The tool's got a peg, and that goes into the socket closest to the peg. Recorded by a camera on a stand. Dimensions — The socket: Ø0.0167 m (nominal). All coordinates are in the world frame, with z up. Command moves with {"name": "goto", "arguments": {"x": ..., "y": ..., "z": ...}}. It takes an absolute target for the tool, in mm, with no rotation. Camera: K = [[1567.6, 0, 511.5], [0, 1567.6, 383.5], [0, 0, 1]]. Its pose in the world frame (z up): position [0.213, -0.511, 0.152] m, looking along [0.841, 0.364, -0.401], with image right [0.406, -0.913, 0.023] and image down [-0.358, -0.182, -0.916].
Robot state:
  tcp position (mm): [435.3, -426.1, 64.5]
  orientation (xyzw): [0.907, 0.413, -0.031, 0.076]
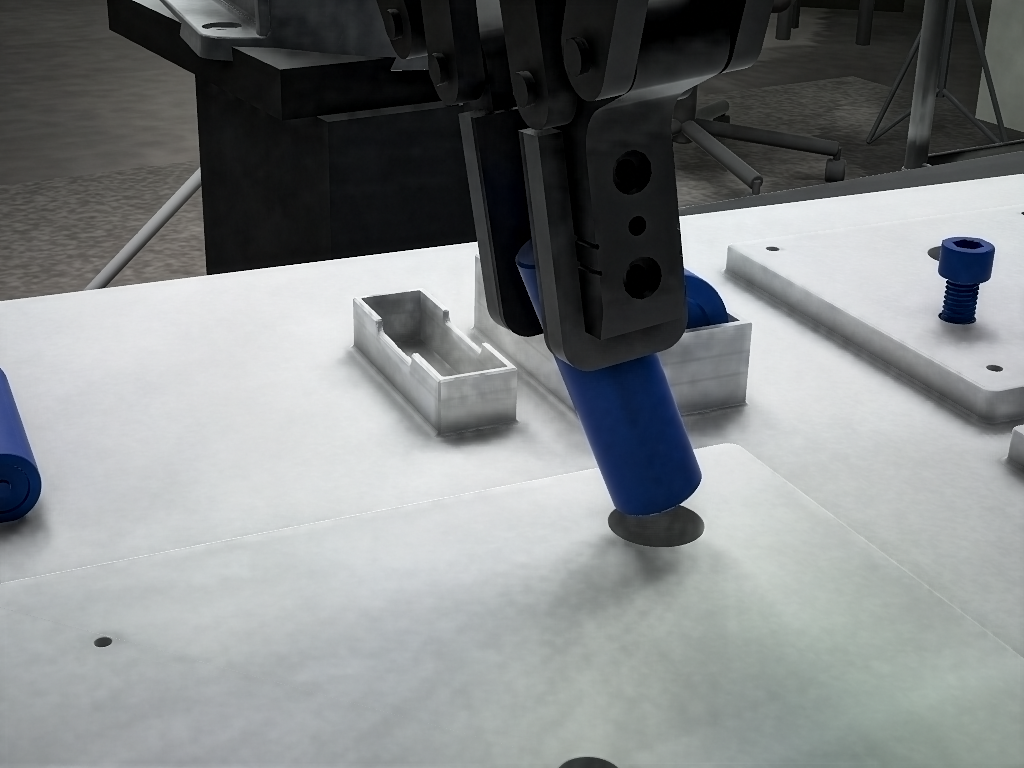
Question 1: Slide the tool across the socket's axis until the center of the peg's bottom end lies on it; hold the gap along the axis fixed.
{"name": "goto", "arguments": {"x": 438.2, "y": -425.3, "z": 64.5}}
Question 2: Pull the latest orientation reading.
[0.907, 0.413, -0.031, 0.076]
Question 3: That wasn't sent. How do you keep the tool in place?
{"name": "goto", "arguments": {"x": 435.3, "y": -426.1, "z": 64.5}}
